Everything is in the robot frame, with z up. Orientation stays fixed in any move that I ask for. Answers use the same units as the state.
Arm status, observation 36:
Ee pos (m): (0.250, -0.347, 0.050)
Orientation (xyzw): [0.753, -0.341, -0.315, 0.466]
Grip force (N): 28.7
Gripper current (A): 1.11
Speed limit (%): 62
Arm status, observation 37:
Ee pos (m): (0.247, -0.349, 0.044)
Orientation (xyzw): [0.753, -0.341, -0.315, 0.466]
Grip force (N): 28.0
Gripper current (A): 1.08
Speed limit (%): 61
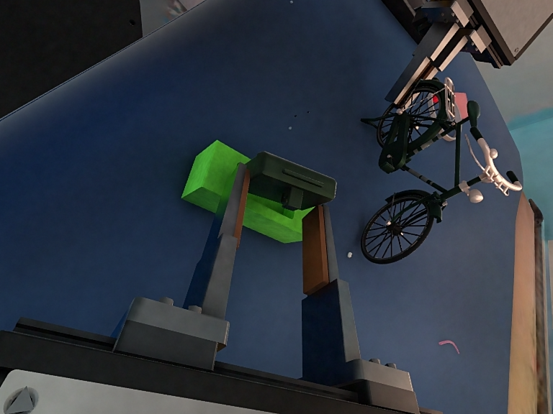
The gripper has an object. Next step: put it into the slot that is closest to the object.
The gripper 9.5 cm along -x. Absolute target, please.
(0.152, -0.349, 0.044)
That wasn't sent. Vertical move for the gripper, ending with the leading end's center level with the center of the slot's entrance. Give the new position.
(0.247, -0.349, 0.032)
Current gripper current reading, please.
1.08 A
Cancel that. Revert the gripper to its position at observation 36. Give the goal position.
(0.250, -0.347, 0.050)
